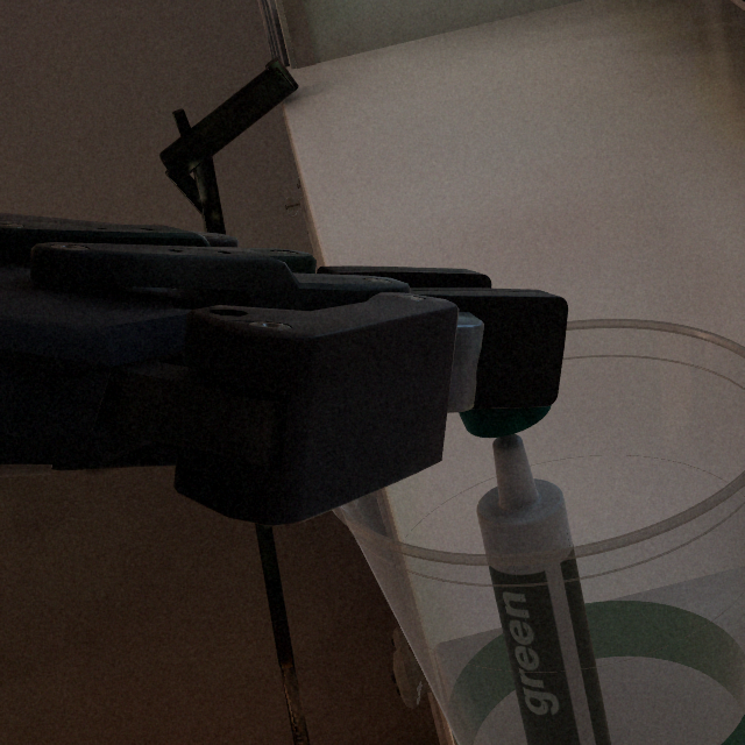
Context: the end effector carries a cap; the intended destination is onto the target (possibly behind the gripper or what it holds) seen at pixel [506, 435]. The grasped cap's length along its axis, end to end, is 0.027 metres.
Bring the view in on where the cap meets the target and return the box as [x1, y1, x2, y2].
[400, 320, 560, 480]
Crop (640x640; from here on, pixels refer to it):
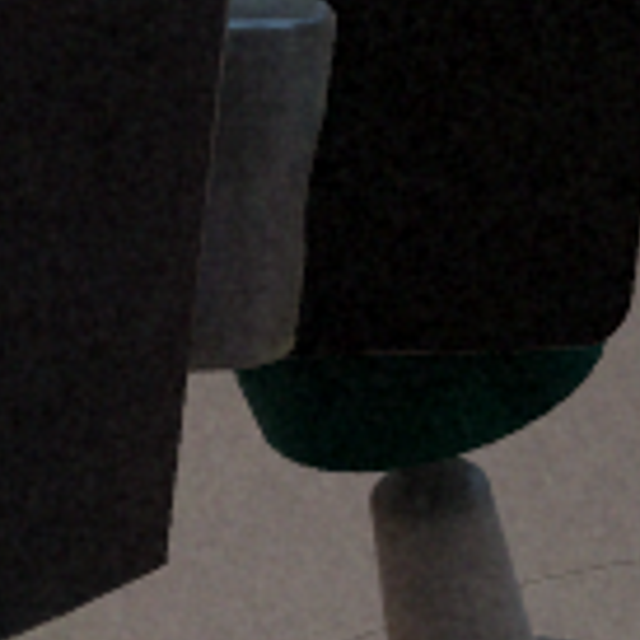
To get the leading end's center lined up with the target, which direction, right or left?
Left
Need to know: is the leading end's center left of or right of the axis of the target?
Right
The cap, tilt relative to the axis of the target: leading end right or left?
Right
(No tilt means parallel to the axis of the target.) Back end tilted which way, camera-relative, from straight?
Toward the camera.
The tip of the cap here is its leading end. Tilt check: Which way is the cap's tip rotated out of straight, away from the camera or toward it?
The tip is rotated 2.3° away from the camera.
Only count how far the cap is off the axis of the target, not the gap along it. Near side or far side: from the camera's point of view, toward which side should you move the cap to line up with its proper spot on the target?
Near side
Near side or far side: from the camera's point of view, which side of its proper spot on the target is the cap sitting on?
Far side
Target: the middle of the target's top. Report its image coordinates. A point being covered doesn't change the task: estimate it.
[423, 463]
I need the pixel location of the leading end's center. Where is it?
[435, 381]
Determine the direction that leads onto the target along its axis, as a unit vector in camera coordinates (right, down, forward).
[0.21, 0.87, 0.44]
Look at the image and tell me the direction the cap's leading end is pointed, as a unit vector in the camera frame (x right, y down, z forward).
[0.36, 0.81, 0.46]
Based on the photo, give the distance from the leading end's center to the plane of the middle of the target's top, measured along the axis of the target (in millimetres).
4 mm
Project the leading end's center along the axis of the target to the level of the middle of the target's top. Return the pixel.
[448, 444]
